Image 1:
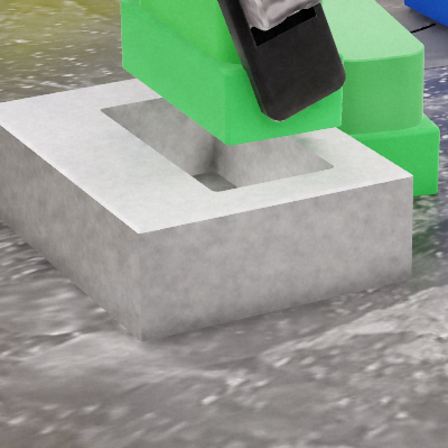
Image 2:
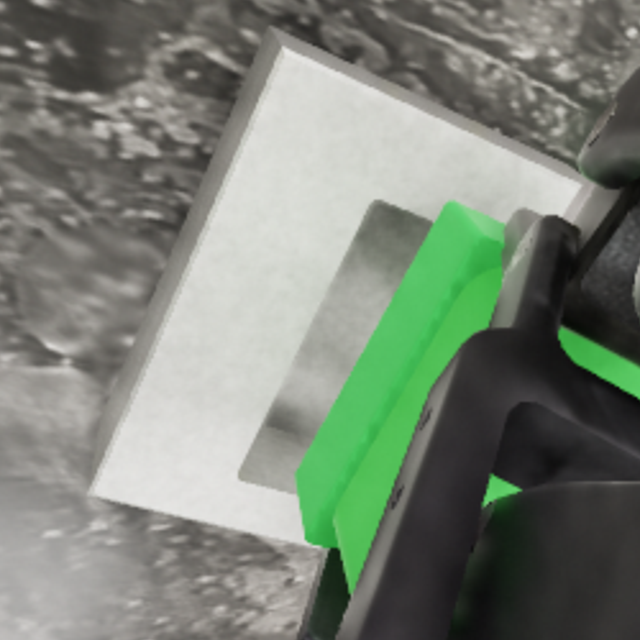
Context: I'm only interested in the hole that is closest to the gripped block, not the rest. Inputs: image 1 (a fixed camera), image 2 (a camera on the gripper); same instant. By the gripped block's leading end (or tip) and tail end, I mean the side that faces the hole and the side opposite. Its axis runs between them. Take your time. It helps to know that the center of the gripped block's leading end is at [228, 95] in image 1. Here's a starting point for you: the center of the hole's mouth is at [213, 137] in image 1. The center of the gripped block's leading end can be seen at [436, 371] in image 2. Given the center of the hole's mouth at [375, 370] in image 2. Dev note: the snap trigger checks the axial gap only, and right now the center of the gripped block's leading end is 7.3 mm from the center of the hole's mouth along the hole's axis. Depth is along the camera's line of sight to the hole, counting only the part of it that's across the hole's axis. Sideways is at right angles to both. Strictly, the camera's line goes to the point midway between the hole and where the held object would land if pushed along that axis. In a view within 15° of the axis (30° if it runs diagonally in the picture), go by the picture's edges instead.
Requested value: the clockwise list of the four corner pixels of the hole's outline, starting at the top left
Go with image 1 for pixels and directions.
[98, 109], [213, 88], [336, 167], [214, 192]
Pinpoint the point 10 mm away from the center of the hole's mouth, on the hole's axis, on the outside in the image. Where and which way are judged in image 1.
[213, 99]
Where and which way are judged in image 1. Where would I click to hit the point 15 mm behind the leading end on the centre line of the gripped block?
[228, 38]
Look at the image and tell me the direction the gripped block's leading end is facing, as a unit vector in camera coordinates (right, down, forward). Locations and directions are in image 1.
[-0.01, 0.91, 0.40]
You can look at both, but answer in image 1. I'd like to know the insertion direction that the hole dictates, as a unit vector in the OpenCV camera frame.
[0.00, 0.92, 0.40]
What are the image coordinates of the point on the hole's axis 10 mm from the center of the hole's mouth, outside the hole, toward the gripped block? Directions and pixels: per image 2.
[386, 397]
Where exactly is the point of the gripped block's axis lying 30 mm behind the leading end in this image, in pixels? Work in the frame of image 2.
[487, 468]
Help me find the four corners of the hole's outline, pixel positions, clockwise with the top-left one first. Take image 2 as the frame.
[373, 196], [522, 257], [378, 516], [234, 479]
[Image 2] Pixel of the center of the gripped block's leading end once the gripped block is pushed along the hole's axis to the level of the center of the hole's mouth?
[426, 352]
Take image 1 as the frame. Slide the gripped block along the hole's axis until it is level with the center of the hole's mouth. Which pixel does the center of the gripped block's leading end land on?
[229, 123]
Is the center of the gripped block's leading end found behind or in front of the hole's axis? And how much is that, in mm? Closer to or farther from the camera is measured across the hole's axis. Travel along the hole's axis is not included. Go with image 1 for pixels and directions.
behind, 10.0 mm
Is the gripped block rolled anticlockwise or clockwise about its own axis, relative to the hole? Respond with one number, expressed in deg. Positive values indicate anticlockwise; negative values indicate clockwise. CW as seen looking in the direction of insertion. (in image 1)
-2
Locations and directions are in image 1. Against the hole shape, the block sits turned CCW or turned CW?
CW
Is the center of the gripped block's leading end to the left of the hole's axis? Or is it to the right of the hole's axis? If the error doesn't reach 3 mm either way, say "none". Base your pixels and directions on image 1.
right
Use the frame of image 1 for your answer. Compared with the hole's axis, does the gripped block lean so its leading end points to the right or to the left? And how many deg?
left, 1°
